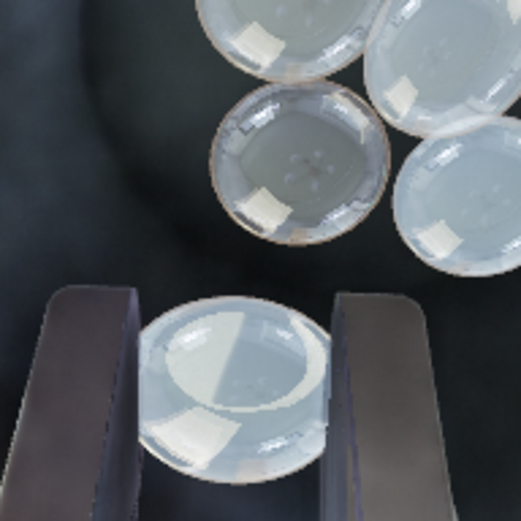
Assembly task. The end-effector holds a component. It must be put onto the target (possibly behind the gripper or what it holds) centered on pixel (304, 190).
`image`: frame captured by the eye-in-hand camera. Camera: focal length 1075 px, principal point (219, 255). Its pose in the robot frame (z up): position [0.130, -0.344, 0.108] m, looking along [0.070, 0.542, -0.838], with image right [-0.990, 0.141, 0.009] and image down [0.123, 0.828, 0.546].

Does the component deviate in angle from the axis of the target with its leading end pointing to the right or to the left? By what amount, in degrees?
Right, 4 degrees

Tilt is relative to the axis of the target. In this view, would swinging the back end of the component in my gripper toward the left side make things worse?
Yes

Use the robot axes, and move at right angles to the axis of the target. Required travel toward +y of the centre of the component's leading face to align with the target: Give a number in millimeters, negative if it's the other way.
-2

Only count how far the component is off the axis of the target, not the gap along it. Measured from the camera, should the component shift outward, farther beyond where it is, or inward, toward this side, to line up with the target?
Inward

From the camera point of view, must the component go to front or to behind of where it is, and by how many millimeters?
To front, 2 mm

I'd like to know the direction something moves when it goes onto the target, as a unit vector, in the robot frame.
[0.00, 0.00, -1.00]

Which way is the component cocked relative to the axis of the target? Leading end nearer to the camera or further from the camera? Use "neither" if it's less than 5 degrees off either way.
Nearer

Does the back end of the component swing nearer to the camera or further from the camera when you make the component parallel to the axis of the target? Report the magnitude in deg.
Nearer, 8 degrees

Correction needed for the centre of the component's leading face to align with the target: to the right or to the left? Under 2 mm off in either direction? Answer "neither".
Right

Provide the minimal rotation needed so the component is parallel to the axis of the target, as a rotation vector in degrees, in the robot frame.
[8, -4, 0]

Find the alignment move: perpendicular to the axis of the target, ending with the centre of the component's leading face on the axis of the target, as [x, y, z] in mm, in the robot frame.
[-7.8, -1.9, 0.0]

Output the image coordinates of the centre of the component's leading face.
(236, 361)

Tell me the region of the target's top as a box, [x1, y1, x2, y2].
[248, 140, 360, 237]

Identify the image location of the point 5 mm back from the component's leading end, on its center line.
(234, 406)

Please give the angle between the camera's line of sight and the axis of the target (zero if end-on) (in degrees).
30 degrees

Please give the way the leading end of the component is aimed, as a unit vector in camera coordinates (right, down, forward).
[0.05, -0.66, 0.75]

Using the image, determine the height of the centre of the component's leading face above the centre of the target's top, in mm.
24 mm

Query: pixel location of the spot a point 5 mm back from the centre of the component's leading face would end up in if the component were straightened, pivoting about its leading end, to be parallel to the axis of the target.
(237, 400)

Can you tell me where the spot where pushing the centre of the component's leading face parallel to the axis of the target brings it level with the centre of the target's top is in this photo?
(231, 215)
